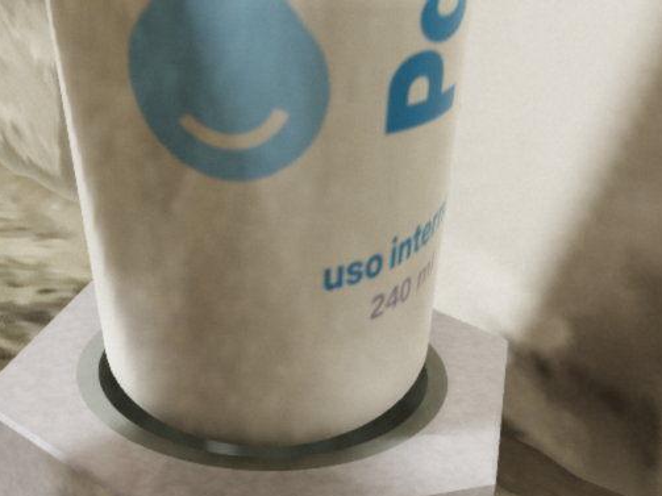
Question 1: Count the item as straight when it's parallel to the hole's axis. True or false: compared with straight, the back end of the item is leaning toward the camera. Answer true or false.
true
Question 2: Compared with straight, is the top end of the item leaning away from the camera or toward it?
Toward
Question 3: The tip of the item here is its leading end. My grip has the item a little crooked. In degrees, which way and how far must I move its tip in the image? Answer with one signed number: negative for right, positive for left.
2.1°
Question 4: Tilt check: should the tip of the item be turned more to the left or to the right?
left
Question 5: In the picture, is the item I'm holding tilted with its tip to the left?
No
